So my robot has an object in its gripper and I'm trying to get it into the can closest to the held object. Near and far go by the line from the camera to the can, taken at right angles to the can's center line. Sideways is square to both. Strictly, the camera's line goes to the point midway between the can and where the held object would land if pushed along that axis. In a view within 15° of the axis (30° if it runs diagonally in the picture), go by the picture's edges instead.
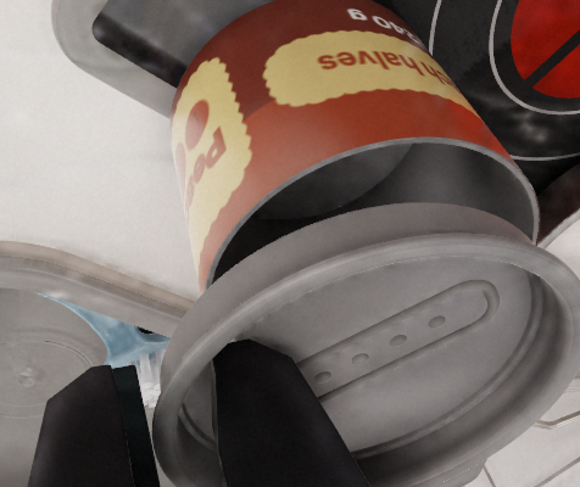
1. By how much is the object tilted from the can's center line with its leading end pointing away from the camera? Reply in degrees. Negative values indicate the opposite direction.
0
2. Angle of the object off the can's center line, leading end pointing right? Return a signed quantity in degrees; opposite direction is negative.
-1
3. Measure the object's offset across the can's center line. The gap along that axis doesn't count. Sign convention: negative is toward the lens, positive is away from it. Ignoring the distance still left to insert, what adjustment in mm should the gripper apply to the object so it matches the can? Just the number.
13
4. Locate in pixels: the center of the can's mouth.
(374,279)
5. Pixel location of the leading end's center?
(356,351)
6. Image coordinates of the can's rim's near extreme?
(329,162)
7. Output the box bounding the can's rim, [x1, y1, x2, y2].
[209, 142, 532, 380]
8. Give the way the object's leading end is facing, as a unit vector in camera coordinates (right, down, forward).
[-0.22, -0.68, 0.70]
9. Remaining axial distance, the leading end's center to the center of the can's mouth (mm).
22 mm
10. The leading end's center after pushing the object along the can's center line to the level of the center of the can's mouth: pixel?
(319,253)
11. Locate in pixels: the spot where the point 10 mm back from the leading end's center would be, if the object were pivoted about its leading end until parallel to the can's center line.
(377,404)
